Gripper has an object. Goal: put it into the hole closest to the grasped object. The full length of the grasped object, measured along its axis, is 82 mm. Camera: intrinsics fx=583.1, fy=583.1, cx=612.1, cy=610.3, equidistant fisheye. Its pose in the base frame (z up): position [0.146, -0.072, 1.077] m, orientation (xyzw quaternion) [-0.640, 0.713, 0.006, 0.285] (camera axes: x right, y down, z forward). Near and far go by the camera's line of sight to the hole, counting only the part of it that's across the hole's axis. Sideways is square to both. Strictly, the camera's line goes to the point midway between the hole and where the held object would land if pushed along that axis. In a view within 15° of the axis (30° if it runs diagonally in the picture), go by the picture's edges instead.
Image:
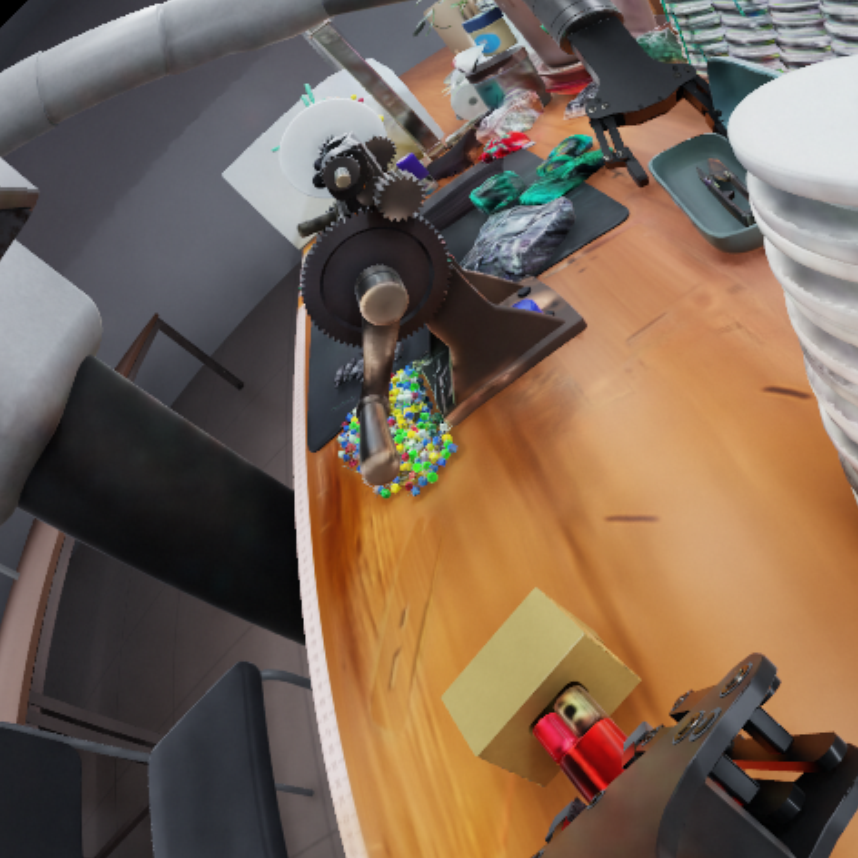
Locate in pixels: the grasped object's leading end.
(557, 710)
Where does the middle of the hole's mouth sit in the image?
(559, 712)
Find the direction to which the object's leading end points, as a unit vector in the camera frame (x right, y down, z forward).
[-0.56, -0.51, 0.65]
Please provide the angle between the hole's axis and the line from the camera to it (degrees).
48
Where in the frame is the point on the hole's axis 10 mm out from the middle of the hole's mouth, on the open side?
(575, 730)
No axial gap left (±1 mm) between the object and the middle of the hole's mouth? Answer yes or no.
Yes
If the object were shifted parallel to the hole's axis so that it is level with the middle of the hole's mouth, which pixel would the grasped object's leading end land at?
(556, 708)
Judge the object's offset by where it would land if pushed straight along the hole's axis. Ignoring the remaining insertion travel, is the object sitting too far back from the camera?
No.
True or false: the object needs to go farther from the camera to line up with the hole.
True
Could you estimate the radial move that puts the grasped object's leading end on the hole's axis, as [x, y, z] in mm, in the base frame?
[-0.7, 0.1, -1.9]
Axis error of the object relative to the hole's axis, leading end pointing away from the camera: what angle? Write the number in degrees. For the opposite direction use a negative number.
-5
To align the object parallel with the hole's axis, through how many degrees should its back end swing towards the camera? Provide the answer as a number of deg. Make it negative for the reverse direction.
5
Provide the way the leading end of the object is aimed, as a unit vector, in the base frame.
[0.74, 0.66, -0.13]
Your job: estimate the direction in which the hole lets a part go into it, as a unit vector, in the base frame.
[0.70, 0.68, -0.21]
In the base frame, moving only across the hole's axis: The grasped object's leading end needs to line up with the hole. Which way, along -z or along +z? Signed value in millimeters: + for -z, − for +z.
2
